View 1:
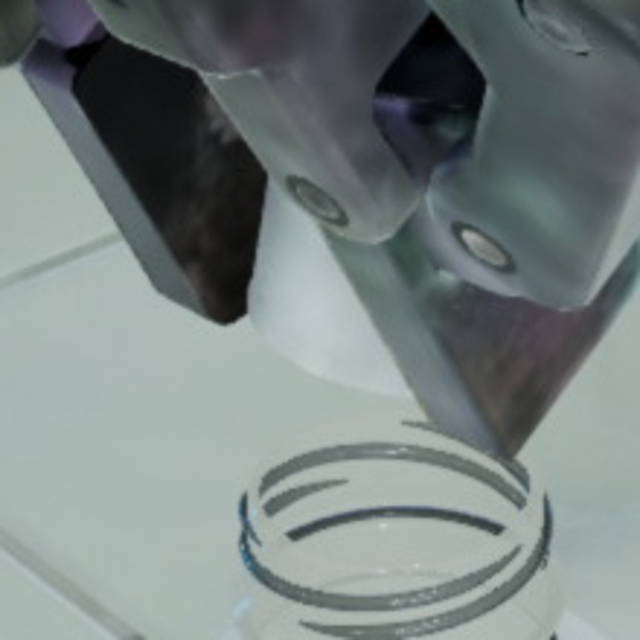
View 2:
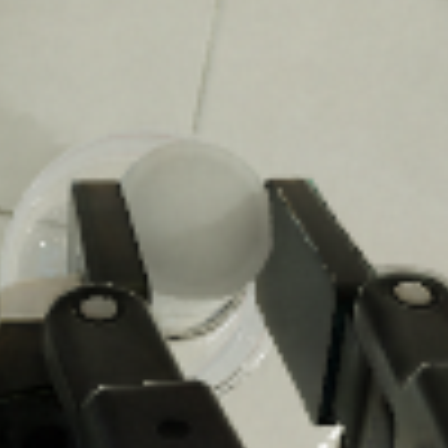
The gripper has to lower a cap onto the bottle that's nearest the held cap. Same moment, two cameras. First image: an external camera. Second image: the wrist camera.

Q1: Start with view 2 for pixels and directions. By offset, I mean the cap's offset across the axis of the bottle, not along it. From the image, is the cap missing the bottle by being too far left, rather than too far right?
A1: Yes
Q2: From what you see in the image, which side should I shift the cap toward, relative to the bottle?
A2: The right
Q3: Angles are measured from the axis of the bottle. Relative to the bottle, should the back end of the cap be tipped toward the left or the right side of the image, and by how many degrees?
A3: Toward the left side, 4 degrees
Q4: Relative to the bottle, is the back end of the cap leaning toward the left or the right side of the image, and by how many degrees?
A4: Toward the right side, 4 degrees
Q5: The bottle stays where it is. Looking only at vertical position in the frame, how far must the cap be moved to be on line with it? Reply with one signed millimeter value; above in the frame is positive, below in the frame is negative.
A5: -4.1 mm
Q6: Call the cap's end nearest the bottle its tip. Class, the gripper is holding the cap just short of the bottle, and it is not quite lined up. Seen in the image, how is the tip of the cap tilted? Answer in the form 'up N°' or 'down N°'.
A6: down 9°
